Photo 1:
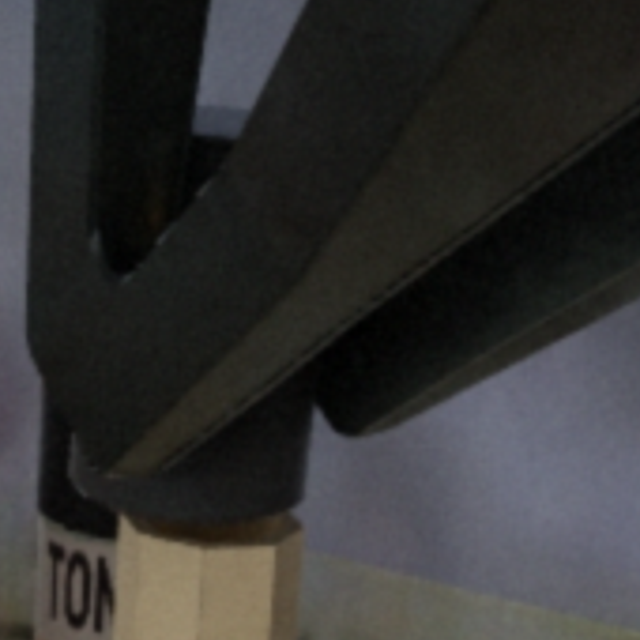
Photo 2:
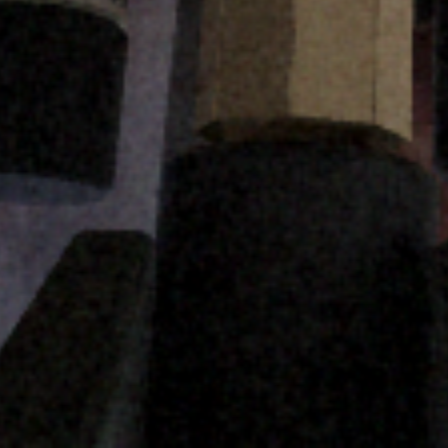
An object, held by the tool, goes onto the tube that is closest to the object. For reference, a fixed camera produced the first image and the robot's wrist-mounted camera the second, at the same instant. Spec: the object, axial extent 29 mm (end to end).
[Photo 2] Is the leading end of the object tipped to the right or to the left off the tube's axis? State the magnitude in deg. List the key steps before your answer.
Leading end at (300,167)
10 mm back along its center line: (291,330)
If it were straight, that would be at (293,330)
The difference has a component of 2.2 px to the left
At about 15.58 px/mm, that's 2.2 / 15.58 = 0.1 mm
Its tail end leans asin(0.1 / 10) = 1° that way, so its leading end points to the right
So: 1° right

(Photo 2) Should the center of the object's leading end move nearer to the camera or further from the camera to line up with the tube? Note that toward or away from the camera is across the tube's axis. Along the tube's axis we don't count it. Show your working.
Photo 2: leading end at (300,167), tube at (302,138)
Photo 1: leading end at (187,490), tube at (211,518)
Let g be the gap along the axis, d the offset away from photo 2's camera, and s the offset to the right in photo 2
s ≈ -0.1 mm
In photo 2 it looks 1.8 mm out along the axis: 0.98 g + 0.19 d = 1.8
In photo 1 it looks -2.1 mm across the axis (right is positive): -0.58 d - 0.81 s = -2.1
Solving: g = 1.1 mm, d = 3.8 mm
So: Nearer

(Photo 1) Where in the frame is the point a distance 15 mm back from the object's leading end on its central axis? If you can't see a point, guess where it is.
(202,304)

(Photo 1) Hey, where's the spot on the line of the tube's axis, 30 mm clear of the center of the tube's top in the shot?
(238,130)

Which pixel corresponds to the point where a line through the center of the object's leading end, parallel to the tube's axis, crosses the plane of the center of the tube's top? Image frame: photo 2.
(301,148)

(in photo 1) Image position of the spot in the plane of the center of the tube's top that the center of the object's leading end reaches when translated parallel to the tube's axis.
(186,504)

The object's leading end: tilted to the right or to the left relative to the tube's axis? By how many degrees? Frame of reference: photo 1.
1° left

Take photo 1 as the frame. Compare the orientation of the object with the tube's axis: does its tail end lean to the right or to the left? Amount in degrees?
1° right
